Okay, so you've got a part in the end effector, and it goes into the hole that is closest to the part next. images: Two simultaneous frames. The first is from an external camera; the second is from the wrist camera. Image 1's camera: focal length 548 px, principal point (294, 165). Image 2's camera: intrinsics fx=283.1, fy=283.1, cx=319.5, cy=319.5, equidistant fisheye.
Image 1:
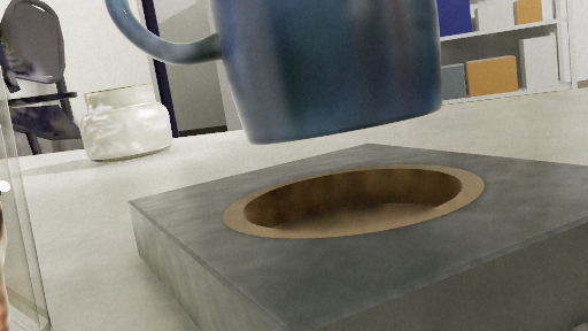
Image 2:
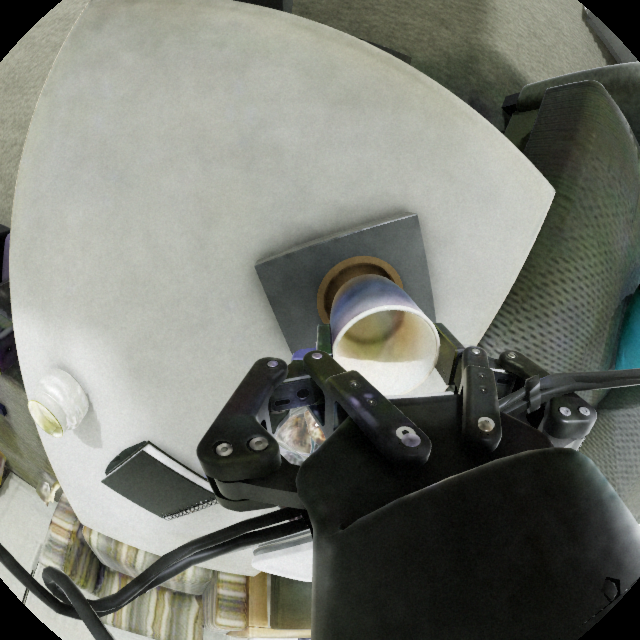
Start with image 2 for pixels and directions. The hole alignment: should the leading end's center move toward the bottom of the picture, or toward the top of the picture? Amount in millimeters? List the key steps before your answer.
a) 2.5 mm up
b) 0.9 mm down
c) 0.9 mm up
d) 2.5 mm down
Leading end at (368, 308), hole at (361, 300)
Gap along the axis ≈ 19.2 mm
Pushed straight in, it lands at (362, 299)
Its miss has a component of 1.0 px toward the top of the picture
Scale that way ≈ 1.17 px/mm
Offset = 1.0 / 1.17 = 0.9 mm
So: b
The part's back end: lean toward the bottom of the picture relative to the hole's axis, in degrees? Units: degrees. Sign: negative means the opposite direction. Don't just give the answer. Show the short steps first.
Leading end at (368, 308)
50 mm back along its center line: (381, 343)
If it were straight, that would be at (388, 341)
The difference has a component of 1.7 px toward the bottom of the picture
At about 1.5 px/mm, that's 1.7 / 1.5 = 1.1 mm
Its back end leans asin(1.1 / 50) = 1° that way, so its leading end points toward the top of the picture
So: +1
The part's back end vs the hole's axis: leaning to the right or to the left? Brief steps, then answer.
Leading end at (368, 308)
50 mm back along its center line: (381, 343)
If it were straight, that would be at (388, 341)
The difference has a component of 6.8 px to the left
At about 1.61 px/mm, that's 6.8 / 1.61 = 4.2 mm
Its back end leans asin(4.2 / 50) = 5° that way, so its leading end points to the right
So: Left
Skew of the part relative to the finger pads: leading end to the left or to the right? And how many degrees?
0°
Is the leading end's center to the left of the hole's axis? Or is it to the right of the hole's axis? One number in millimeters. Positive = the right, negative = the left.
+0.3
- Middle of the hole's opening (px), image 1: (349, 194)
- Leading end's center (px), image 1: (343, 127)
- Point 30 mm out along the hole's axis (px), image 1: (335, 89)
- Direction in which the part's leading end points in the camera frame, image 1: [0.19, 0.98, 0.10]
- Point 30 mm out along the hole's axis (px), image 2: (371, 315)
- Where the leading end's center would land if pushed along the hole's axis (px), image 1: (352, 194)
